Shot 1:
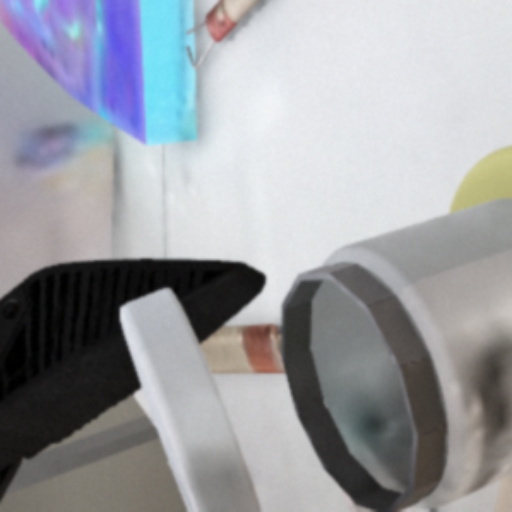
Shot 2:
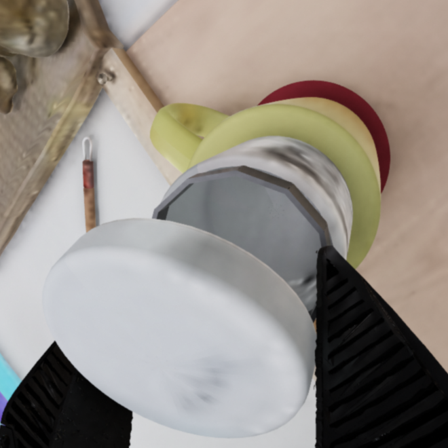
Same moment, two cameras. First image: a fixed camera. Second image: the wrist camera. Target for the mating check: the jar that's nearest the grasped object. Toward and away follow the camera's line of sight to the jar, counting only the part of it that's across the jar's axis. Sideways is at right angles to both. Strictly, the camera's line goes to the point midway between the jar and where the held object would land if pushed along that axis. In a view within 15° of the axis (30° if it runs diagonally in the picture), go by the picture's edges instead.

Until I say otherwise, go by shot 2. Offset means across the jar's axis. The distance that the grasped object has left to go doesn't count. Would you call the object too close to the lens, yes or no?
No
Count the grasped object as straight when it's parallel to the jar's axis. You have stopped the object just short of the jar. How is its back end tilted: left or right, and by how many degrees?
Right, 9°
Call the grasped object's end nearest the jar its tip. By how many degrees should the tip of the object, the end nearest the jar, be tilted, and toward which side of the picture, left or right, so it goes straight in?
9° to the right
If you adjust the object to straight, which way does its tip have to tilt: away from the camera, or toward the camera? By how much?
Away from the camera, 13 degrees
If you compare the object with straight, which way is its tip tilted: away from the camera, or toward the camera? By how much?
Toward the camera, 13 degrees
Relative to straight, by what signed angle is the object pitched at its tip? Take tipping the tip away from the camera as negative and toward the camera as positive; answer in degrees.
+13°
